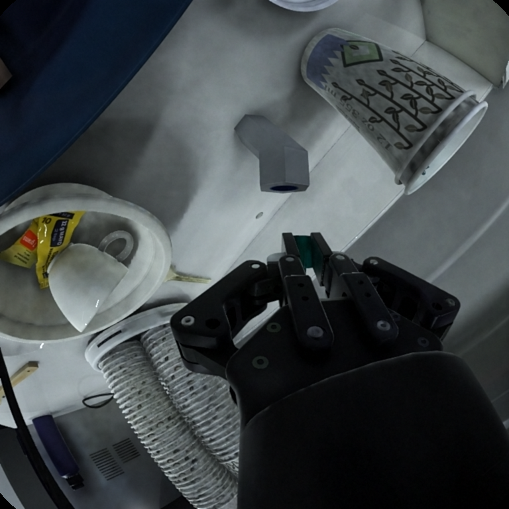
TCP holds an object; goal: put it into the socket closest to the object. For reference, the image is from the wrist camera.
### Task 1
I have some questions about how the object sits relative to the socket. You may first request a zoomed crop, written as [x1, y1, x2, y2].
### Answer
[220, 160, 340, 280]
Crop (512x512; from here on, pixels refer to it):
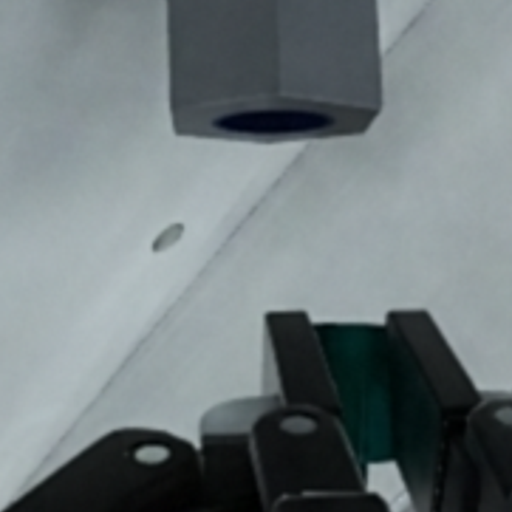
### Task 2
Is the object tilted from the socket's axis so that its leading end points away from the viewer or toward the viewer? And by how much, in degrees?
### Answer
1° away
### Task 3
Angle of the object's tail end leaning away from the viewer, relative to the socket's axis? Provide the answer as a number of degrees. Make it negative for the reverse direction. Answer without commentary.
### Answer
-1
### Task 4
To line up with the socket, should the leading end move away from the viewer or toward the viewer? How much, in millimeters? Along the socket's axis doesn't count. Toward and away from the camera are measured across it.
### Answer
Unclear from this view: probably between 10.0 mm toward and 0.0 mm. A closer look or another angle would help.
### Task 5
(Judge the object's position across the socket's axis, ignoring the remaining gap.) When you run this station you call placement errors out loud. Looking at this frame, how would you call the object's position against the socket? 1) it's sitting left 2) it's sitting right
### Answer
2
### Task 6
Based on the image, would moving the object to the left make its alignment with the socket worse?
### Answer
No
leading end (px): [345, 324]
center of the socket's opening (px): [273, 122]
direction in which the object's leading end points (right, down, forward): [0.01, -1.00, -0.04]
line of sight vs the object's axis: 88°
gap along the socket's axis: 34.5 mm
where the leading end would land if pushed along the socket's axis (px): [340, 123]
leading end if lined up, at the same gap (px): [278, 325]
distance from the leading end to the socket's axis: 11.6 mm
